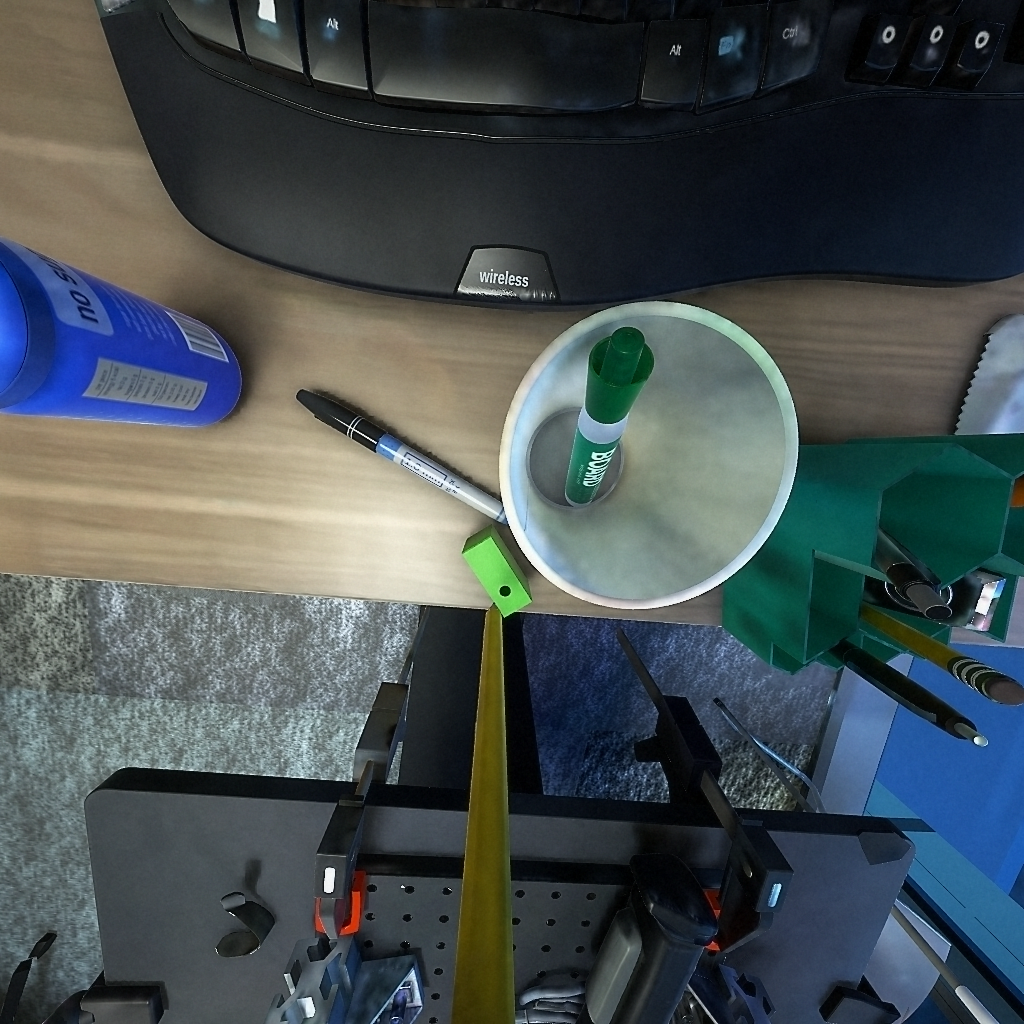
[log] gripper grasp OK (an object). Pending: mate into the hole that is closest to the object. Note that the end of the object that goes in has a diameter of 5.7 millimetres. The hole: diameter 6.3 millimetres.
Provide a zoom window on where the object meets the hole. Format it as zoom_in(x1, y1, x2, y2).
zoom_in(430, 560, 530, 660)
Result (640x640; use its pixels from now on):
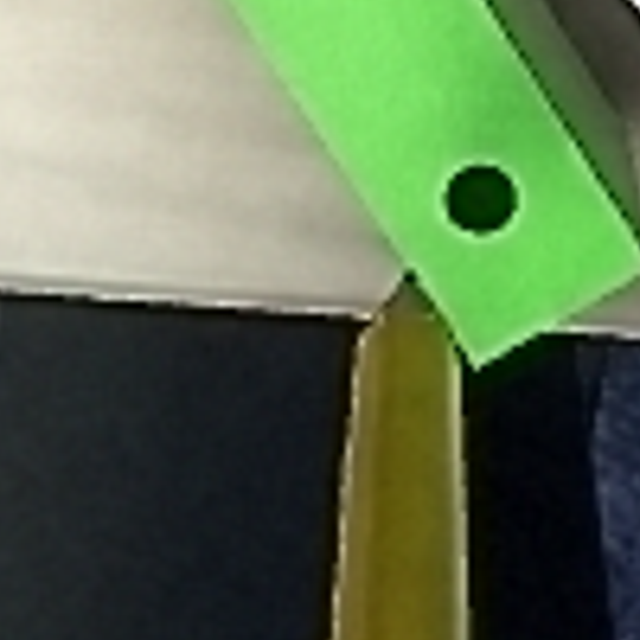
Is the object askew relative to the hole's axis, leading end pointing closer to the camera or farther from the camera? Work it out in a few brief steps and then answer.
If it were straight, the object would be seen about 25° from end-on
It's seen about 20° from end-on
Its back end leans 25 - 20 = 5° closer to the camera, so its leading end points farther from the camera
Final answer: Farther
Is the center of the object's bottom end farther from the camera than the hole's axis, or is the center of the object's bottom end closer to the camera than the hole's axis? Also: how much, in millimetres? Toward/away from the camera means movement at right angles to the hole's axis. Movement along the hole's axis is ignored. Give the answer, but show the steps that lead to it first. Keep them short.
Leading end at (410, 273), hole at (480, 199)
Gap along the axis ≈ 14.2 mm
Pushed straight in, it lands at (412, 200)
Its miss has a component of 0.3 px closer to the camera
Scale that way ≈ 10.98 px/mm
Offset = 0.3 / 10.98 = 0.0 mm
Final answer: 0.0 mm
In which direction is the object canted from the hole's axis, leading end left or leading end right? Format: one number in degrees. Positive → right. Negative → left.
0
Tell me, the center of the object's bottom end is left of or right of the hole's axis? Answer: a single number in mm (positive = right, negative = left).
-5.8
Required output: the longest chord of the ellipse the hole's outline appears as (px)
73
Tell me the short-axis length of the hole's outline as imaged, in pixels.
68
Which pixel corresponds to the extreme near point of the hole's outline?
(480, 165)
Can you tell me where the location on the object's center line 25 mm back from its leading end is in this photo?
(407, 404)
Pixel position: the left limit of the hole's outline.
(443, 200)
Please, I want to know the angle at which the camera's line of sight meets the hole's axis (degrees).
23
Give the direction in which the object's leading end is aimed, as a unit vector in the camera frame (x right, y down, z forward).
[-0.04, -0.09, 0.99]
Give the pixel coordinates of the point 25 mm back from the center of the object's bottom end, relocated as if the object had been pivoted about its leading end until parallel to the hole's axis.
(404, 435)
